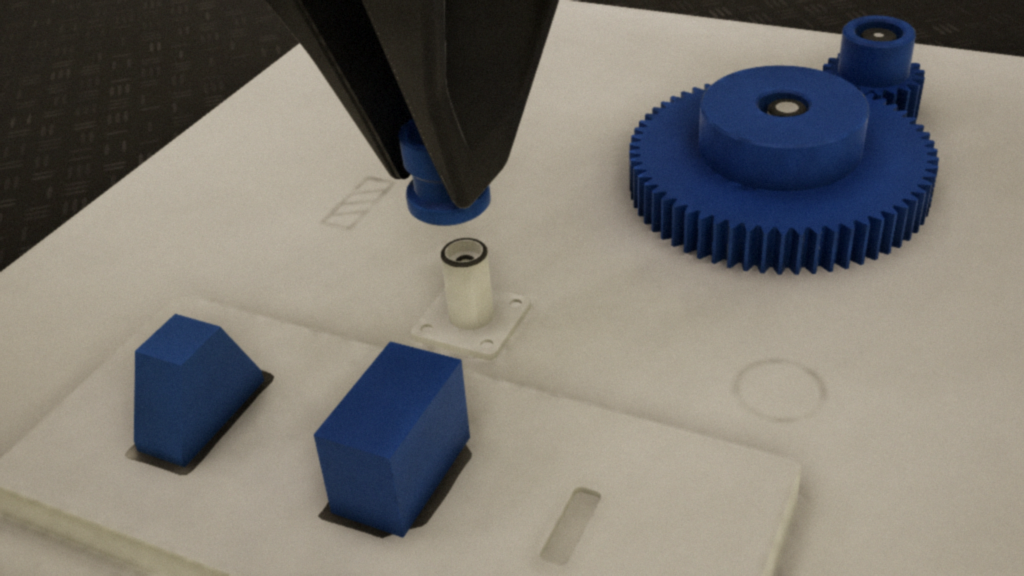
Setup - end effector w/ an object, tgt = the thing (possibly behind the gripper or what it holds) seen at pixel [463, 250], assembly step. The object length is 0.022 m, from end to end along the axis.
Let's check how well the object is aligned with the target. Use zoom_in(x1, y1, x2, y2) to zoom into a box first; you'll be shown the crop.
zoom_in(380, 150, 520, 290)
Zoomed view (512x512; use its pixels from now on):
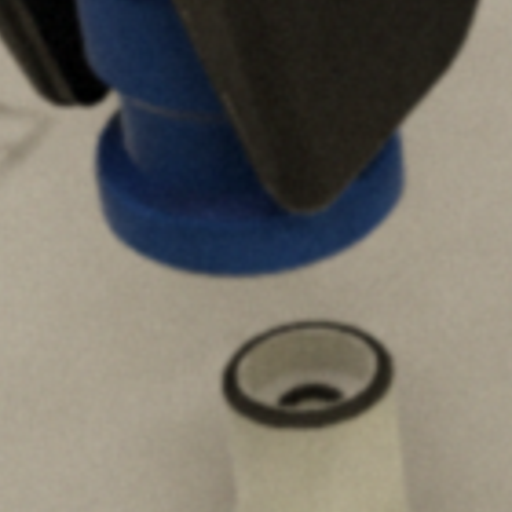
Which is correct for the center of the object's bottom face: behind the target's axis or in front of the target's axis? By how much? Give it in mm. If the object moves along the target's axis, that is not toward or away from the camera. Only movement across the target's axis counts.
2.6 mm behind
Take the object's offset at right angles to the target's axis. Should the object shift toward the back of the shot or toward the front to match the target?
Toward the front
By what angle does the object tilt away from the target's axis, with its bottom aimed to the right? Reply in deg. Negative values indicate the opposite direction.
0
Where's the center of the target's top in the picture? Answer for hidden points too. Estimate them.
(306,368)
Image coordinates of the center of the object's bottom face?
(253,194)
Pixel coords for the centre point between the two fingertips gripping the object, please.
(250,68)
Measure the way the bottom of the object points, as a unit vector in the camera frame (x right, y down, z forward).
[0.06, 0.78, 0.62]
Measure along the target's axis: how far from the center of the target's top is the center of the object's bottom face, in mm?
8.6 mm
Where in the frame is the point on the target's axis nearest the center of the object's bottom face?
(289,221)
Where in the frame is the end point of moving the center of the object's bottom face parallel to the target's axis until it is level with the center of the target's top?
(271,340)
